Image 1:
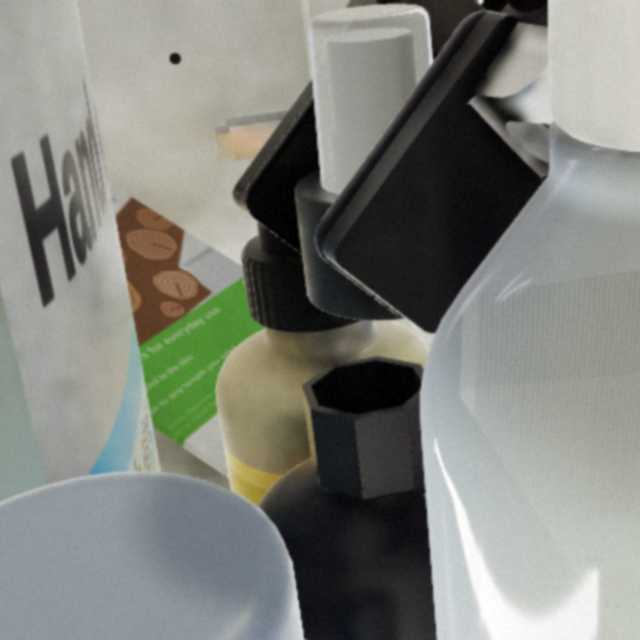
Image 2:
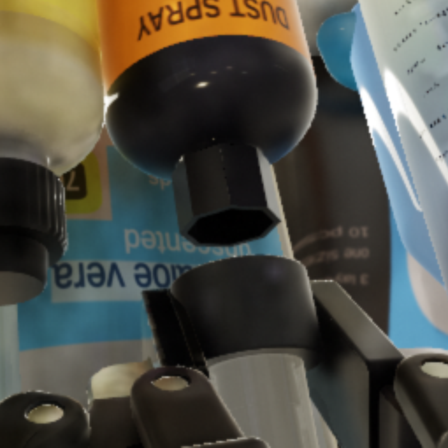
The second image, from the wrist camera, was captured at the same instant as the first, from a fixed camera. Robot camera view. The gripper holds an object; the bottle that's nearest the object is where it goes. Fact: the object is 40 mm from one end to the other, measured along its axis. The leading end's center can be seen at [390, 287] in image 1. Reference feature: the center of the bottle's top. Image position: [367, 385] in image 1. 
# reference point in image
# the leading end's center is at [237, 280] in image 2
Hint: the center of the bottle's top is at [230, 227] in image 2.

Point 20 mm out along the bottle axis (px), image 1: [355, 264]
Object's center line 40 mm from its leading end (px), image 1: [367, 13]
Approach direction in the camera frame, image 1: [0.10, 0.90, 0.43]
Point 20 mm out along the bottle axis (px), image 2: [246, 319]
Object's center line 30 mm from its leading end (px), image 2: [266, 440]
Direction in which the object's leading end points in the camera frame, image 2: [-0.08, -0.87, 0.49]
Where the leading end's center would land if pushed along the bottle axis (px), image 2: [225, 214]
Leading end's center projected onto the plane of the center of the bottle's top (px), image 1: [397, 369]
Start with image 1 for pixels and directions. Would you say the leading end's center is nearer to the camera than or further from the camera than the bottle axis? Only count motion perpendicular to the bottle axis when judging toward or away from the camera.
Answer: Further
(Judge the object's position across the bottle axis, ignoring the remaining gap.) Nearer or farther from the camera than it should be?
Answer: farther
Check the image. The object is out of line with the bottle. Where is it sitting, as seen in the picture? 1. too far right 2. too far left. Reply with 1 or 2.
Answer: 1
